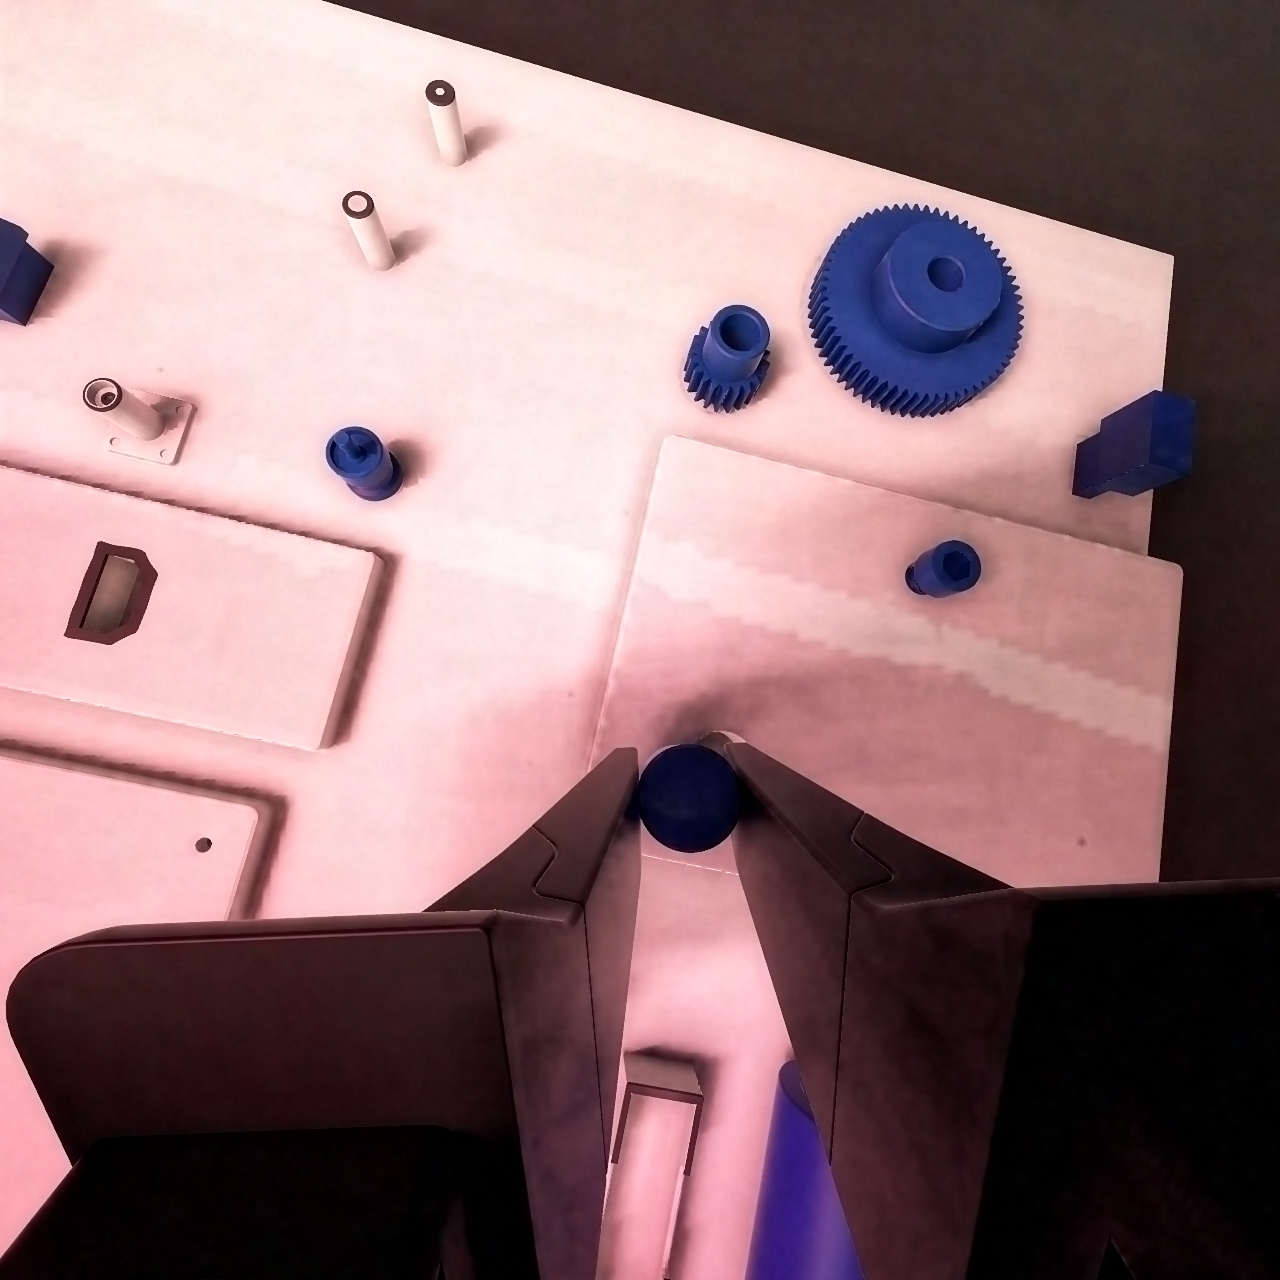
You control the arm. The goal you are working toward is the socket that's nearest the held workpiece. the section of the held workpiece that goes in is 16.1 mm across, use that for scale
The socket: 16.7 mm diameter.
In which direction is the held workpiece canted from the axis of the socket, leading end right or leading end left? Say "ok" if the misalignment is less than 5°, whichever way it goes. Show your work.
Leading end at (675, 779)
30 mm back along its center line: (681, 788)
If it were straight, that would be at (701, 797)
The difference has a component of 20.0 px left
At about 5.37 px/mm, that's 20.0 / 5.37 = 3.7 mm
Its tail end leans asin(3.7 / 30) = 7° that way, so its leading end points right
Final answer: Right
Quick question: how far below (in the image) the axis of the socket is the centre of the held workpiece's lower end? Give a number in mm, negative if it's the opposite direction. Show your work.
Leading end at (675, 779), socket at (721, 766)
Gap along the axis ≈ 4.8 mm
Pushed straight in, it lands at (672, 777)
Its miss has a component of 11.3 px down in the image
Scale that way ≈ 4.2 px/mm
Offset = 11.3 / 4.2 = 2.7 mm
Final answer: 2.7
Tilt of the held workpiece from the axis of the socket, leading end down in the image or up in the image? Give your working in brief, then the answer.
Leading end at (675, 779)
30 mm back along its center line: (681, 788)
If it were straight, that would be at (701, 797)
The difference has a component of 9.5 px up in the image
At about 5.59 px/mm, that's 9.5 / 5.59 = 1.7 mm
Its tail end leans asin(1.7 / 30) = 3° that way, so its leading end points down in the image
Final answer: Down
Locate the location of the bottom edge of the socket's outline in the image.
(722, 801)
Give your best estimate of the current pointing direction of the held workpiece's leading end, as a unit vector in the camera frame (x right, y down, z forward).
[0.02, 0.18, 0.98]
